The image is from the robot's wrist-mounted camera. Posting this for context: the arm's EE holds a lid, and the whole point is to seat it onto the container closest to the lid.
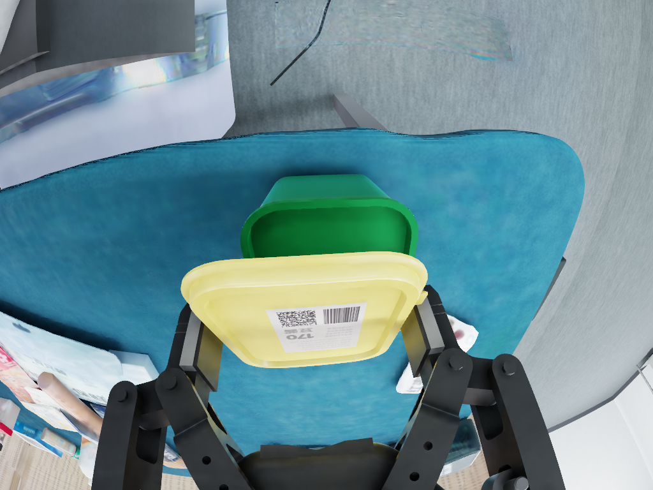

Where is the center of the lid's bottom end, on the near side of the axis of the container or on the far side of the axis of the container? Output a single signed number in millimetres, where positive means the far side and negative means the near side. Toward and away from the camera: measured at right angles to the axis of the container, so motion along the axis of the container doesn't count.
-6.6
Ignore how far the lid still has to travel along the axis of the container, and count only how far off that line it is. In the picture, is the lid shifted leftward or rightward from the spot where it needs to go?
It's shifted leftward.
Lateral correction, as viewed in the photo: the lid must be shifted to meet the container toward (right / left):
Right
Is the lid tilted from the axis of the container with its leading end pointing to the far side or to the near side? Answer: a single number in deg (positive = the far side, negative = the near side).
-19.8
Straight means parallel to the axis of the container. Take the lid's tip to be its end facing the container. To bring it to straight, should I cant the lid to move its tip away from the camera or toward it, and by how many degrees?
Tip away from the camera, 19.8°
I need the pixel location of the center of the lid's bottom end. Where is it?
(311, 324)
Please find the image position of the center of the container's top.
(333, 292)
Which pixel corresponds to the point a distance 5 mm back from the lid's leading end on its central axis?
(312, 336)
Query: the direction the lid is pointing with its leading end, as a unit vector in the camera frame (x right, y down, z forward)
[-0.08, -0.81, 0.58]
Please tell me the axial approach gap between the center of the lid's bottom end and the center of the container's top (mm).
23.7
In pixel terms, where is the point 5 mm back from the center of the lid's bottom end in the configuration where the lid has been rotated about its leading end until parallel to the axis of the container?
(311, 334)
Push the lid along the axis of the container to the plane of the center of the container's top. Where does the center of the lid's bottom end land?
(309, 283)
